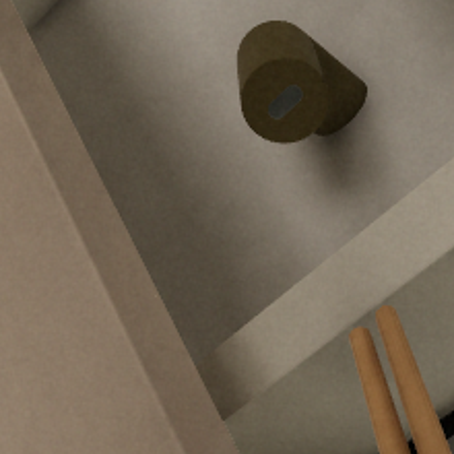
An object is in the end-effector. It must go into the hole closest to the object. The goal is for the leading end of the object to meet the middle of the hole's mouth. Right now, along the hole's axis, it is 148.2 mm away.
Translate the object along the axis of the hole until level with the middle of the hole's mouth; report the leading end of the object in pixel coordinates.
(305, 78)
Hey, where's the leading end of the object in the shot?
(371, 322)
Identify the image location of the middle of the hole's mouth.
(285, 102)
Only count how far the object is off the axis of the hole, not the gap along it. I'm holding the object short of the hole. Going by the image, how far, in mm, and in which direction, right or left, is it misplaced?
9 mm, right
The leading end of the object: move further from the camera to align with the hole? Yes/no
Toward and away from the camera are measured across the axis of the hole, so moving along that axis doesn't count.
Yes
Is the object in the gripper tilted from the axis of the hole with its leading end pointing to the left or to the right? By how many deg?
2 deg left
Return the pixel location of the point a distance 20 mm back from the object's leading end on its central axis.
(390, 380)
